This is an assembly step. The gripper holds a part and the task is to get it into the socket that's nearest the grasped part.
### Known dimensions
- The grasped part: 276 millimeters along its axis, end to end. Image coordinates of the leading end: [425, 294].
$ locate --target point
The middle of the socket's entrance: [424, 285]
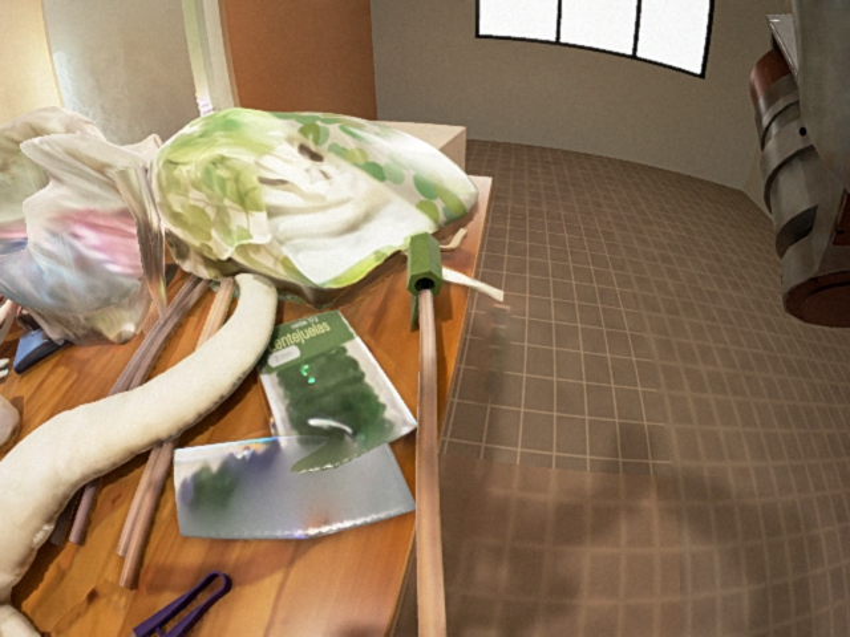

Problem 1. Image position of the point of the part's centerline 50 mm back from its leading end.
[427, 341]
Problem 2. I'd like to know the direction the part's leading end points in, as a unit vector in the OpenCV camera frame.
[-0.02, -0.59, 0.81]
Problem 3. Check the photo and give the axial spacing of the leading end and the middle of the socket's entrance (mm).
6 mm
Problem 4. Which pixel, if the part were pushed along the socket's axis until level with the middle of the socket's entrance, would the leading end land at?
[425, 288]
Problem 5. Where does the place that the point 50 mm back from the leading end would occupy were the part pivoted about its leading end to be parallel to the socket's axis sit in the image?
[427, 348]
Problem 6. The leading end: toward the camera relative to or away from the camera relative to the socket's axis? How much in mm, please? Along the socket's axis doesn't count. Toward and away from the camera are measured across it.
away, 3 mm
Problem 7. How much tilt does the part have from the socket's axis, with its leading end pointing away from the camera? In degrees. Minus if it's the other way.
6
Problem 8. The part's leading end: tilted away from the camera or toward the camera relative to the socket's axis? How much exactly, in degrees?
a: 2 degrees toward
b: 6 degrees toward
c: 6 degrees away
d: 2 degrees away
c
